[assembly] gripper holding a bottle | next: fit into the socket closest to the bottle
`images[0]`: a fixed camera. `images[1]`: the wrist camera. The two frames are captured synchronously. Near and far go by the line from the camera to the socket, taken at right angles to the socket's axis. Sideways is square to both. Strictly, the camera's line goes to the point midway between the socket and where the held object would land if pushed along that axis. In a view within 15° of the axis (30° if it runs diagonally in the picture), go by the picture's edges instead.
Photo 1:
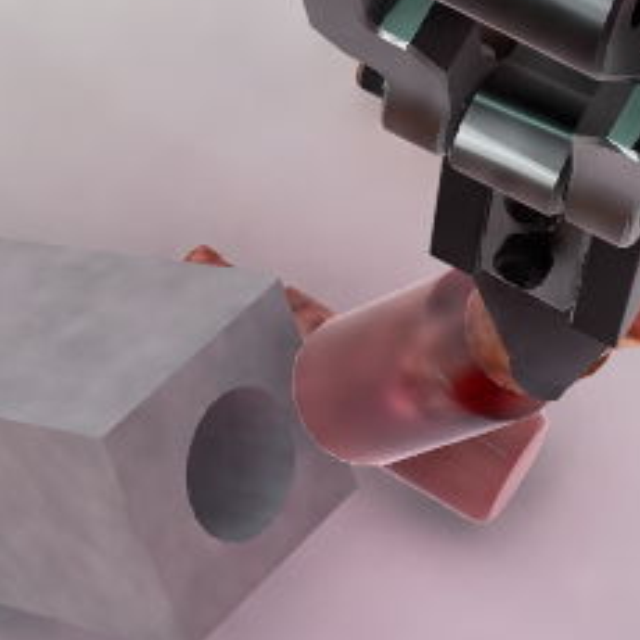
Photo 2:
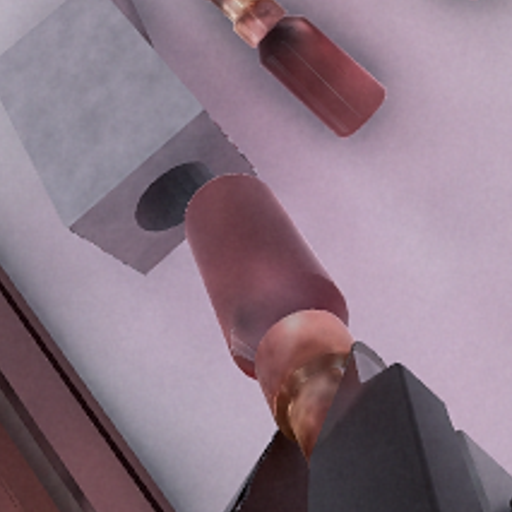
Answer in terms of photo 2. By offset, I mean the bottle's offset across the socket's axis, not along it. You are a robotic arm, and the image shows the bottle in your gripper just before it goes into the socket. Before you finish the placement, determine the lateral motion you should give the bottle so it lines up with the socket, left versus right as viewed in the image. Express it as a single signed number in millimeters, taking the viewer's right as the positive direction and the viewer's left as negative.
-6.8 mm
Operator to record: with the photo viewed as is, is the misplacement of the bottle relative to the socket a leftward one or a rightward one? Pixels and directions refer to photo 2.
Rightward
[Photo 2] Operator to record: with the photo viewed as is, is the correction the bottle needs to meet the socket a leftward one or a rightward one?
Leftward
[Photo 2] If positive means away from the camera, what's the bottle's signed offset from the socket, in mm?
-9.0 mm
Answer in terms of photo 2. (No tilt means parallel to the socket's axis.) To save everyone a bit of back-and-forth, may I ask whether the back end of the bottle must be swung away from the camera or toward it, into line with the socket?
Away
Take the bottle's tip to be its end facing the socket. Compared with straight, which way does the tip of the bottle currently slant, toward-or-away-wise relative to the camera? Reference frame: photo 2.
Away from the camera
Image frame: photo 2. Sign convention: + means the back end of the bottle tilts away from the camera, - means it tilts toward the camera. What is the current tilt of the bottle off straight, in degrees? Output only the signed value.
-25.3
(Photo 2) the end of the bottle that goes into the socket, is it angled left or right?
right
